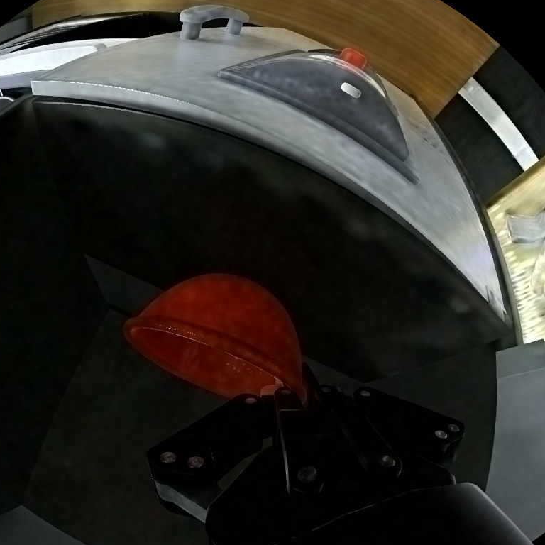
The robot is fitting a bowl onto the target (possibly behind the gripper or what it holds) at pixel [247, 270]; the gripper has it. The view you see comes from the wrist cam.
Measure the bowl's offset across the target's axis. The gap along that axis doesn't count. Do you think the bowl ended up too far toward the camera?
No

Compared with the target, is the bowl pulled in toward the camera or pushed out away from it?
Pushed out
